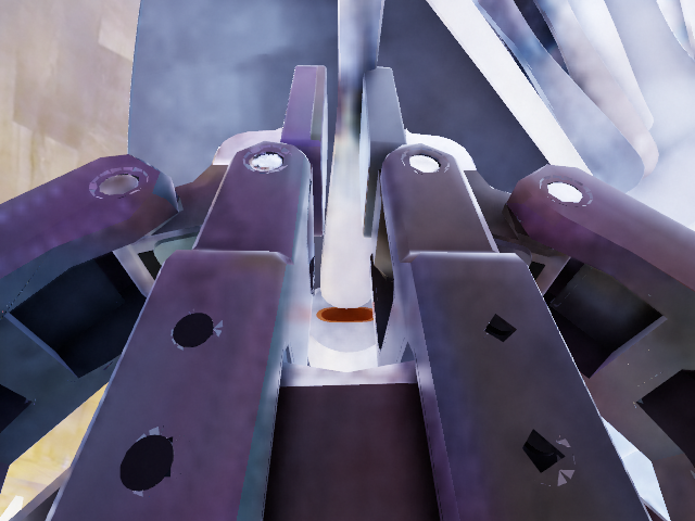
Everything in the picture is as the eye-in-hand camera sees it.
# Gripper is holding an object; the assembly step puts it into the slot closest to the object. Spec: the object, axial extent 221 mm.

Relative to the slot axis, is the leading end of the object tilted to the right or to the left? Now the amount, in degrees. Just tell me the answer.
0°

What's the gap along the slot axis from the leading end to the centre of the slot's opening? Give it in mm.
7.8 mm

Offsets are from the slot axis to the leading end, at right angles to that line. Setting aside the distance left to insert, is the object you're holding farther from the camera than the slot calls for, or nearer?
Nearer

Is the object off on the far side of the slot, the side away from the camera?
No

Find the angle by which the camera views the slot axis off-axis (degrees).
36°

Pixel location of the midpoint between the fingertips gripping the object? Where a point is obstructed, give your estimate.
(342, 107)

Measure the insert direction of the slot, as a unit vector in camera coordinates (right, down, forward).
[-0.02, 0.71, 0.71]

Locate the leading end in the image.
(347, 306)

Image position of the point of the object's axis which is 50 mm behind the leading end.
(351, 207)

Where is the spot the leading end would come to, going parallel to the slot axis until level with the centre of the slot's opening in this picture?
(346, 318)

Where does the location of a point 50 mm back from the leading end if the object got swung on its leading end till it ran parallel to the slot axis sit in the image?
(351, 207)

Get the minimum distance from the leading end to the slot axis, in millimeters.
1.9 mm
